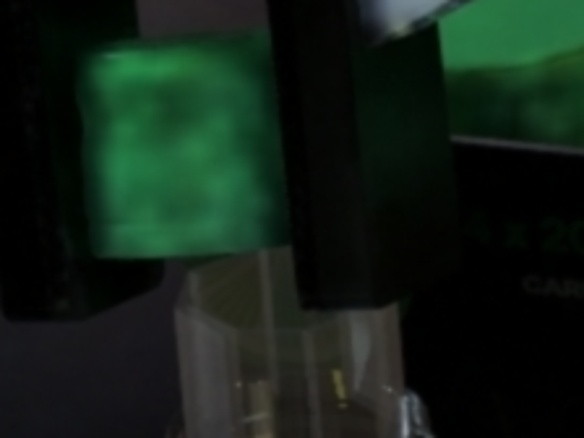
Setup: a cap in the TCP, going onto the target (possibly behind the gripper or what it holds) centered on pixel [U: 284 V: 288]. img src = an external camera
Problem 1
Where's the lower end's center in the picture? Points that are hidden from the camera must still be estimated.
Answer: [230, 242]

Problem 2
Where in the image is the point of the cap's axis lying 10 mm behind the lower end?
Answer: [220, 131]

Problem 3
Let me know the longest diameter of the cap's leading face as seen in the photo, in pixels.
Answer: 279

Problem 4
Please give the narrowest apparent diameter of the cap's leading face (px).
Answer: 21

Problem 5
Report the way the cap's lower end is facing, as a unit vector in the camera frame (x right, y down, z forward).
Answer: [0.09, 0.99, 0.11]

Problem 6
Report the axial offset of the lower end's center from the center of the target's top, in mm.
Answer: 4.8

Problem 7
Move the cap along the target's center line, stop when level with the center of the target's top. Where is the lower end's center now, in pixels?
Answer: [235, 290]

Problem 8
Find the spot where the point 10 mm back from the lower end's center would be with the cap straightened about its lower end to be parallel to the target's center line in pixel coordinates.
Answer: [221, 140]

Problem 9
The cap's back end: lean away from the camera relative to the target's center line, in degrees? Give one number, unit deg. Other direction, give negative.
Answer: 20

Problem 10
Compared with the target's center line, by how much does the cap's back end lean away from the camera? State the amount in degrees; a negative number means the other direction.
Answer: 20

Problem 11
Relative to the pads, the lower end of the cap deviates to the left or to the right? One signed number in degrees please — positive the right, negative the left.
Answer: 1
